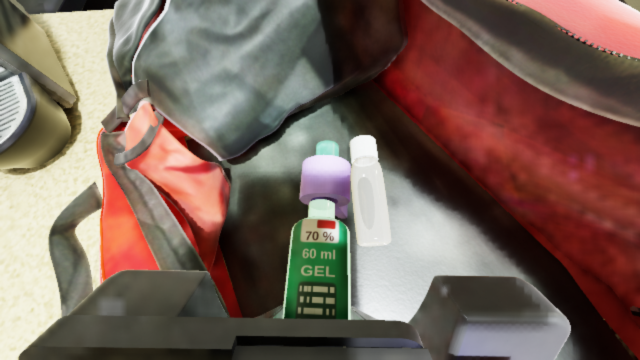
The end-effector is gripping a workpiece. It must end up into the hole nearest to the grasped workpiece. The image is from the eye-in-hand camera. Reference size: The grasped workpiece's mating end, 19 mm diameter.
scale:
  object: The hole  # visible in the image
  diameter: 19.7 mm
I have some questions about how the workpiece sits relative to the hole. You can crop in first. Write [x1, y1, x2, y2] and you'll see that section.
[260, 170, 400, 310]
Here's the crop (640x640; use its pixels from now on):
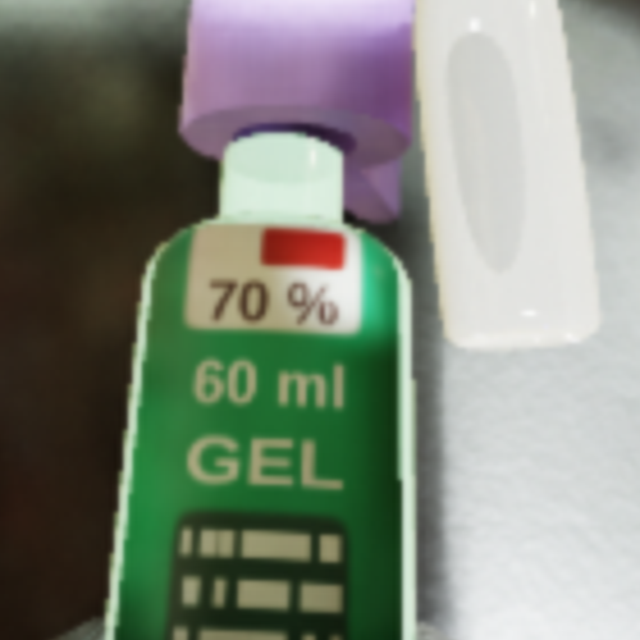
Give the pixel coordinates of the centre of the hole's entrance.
[295, 141]
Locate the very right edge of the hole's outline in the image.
[358, 145]
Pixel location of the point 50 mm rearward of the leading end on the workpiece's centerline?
[267, 492]
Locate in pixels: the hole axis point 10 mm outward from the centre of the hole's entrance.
[292, 204]
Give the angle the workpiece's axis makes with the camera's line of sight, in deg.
65 degrees
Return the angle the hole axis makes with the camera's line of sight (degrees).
73 degrees
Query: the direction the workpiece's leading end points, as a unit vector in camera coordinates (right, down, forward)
[0.05, -0.86, 0.51]
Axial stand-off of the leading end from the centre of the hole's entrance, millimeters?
2.0 mm
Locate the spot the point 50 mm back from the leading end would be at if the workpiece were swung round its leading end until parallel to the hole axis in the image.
[264, 497]
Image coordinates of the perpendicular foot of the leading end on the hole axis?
[294, 153]
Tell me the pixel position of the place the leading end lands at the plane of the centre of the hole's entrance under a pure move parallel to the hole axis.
[283, 148]
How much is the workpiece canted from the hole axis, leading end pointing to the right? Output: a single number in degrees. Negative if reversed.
0
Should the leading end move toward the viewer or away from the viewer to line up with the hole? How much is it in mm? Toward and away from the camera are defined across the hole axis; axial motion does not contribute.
Unclear from this view: probably between 11.0 mm toward and 0.0 mm. A closer look or another angle would help.
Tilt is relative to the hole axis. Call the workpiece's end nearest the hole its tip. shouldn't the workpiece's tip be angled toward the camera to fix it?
yes
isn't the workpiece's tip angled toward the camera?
no
